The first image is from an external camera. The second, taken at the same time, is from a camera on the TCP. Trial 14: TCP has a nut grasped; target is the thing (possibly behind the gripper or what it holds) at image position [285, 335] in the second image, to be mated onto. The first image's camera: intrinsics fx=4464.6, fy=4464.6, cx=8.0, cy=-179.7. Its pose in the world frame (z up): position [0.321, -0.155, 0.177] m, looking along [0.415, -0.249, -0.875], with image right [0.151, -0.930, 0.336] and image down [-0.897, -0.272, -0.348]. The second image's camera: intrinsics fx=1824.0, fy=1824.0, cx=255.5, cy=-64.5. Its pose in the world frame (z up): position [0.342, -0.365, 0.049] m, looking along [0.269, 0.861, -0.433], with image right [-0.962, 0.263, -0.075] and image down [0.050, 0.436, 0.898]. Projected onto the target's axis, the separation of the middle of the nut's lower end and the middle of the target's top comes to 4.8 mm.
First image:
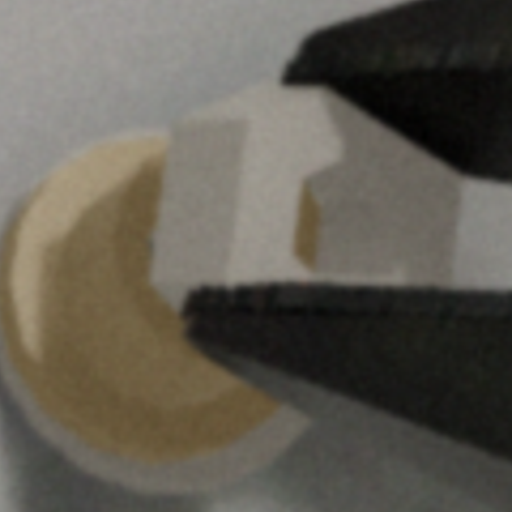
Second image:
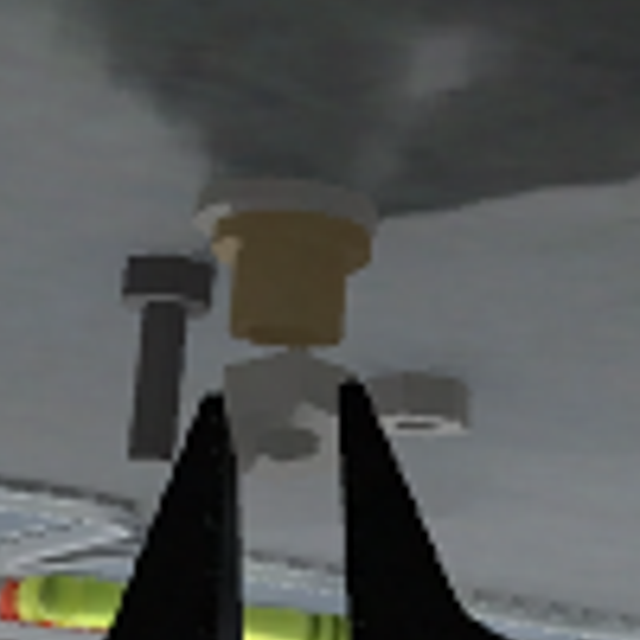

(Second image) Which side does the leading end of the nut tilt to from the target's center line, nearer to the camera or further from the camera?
further
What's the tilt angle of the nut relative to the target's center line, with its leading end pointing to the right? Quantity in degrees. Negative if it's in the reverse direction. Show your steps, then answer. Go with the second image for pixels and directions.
Leading end at (285, 391)
10 mm back along its center line: (290, 499)
If it were straight, that would be at (277, 513)
The difference has a component of 11.7 px to the right
At about 12.29 px/mm, that's 11.7 / 12.29 = 1.0 mm
Its back end leans asin(1.0 / 10) = 6° that way, so its leading end points to the left
=> -6
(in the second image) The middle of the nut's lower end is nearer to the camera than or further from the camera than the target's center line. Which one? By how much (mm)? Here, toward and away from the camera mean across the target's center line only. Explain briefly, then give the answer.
The second image: leading end at (285, 391), target at (285, 335)
The first image: leading end at (269, 226), target at (226, 249)
Let g be the gap along the axis, d the offset away from the second image's camera, and s the offset to the right in the second image
s ≈ 0.3 mm
In the second image it looks 4.6 mm out along the axis: 0.97 g + 0.23 d = 4.6
In the first image it looks 0.2 mm across the axis (down is positive): -0.88 d + 0.47 s = 0.2
Solving: g = 4.8 mm, d = -0.1 mm
=> nearer, 0.1 mm
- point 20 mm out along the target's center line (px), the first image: (428, 109)
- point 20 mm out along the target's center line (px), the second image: (268, 580)
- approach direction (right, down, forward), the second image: [0.07, -0.90, 0.43]
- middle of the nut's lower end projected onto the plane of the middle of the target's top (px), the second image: (289, 335)
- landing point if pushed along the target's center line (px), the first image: (224, 257)
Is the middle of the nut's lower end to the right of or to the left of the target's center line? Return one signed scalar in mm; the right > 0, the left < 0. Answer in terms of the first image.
-0.1
